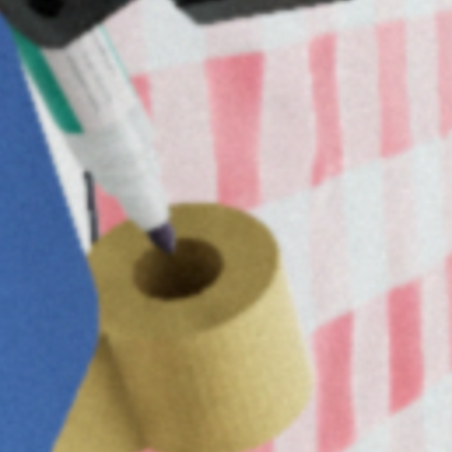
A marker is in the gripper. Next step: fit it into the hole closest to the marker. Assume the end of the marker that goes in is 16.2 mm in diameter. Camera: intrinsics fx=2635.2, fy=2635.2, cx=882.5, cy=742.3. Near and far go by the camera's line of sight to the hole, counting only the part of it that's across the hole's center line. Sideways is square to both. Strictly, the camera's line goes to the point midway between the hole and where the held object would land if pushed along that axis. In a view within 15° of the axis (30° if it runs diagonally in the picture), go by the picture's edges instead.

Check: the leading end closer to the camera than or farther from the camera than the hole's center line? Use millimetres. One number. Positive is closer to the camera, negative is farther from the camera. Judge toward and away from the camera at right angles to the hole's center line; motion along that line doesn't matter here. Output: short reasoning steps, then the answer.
Leading end at [171, 252], hole at [177, 268]
Gap along the axis ≈ 4.8 mm
Pushed straight in, it lands at [176, 270]
Its miss has a component of 1.0 px closer to the camera
Scale that way ≈ 3.25 px/mm
Offset = 1.0 / 3.25 = 0.3 mm
=> 0.3
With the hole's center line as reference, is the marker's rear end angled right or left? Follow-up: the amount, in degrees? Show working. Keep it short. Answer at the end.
Leading end at [171, 252]
30 mm back along its center line: [108, 132]
If it were straight, that would be at [132, 132]
The difference has a component of 23.6 px left
At about 5.35 px/mm, that's 23.6 / 5.35 = 4.4 mm
Its rear end leans asin(4.4 / 30) = 8° that way, so its leading end points right
=> Left, 8 degrees
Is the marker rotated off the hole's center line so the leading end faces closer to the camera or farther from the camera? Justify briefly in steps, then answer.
Leading end at [171, 252]
30 mm back along its center line: [108, 132]
If it were straight, that would be at [132, 132]
The difference has a component of 7.8 px farther from the camera
At about 3.26 px/mm, that's 7.8 / 3.26 = 2.4 mm
Its rear end leans asin(2.4 / 30) = 5° that way, so its leading end points closer to the camera
=> Closer
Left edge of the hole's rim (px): [132, 280]
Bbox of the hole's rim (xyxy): [131, 238, 223, 300]
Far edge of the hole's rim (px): [168, 240]
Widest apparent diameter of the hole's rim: 93 px
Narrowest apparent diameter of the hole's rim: 59 px
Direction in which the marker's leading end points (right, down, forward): [0.20, 0.62, 0.76]
